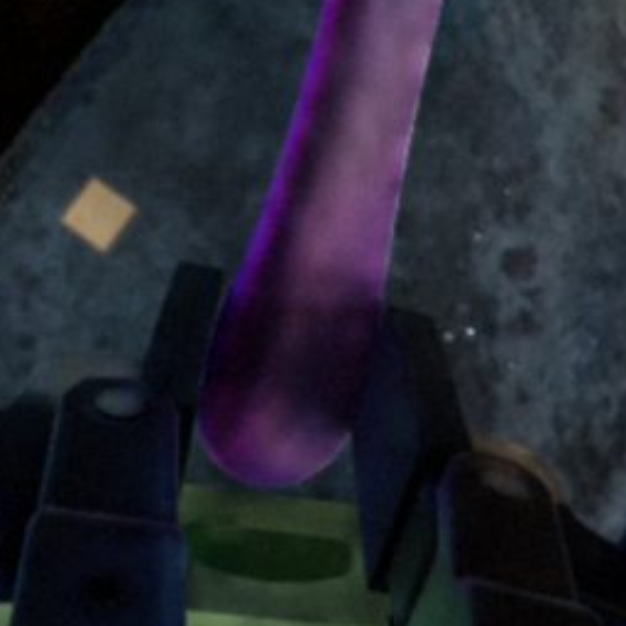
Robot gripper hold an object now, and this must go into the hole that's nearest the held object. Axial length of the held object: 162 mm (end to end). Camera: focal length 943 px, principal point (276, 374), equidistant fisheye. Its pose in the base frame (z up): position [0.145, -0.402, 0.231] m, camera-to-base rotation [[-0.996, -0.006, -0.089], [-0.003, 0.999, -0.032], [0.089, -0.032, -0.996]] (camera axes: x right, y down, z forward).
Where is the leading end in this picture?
(264, 472)
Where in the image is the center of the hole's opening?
(269, 555)
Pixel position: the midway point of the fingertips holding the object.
(291, 347)
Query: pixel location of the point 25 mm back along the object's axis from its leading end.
(295, 344)
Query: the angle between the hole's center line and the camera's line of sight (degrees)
51
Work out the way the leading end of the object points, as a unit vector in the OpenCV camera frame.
[-0.18, 0.77, 0.62]
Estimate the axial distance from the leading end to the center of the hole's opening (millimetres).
17.0
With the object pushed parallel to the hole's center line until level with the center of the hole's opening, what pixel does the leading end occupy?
(243, 554)
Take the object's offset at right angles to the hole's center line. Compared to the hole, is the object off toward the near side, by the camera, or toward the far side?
Toward the near side, 1.6 mm.
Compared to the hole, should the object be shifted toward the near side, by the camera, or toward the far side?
Toward the far side, 1.6 mm.
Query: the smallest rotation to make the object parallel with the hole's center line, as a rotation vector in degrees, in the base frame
[9, -2, -1]
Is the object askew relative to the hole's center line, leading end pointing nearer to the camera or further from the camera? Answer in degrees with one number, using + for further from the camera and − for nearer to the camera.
10
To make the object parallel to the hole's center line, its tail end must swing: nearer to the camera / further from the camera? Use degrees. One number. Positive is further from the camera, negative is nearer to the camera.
10
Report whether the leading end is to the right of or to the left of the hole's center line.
left
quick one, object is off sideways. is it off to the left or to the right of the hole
to the left
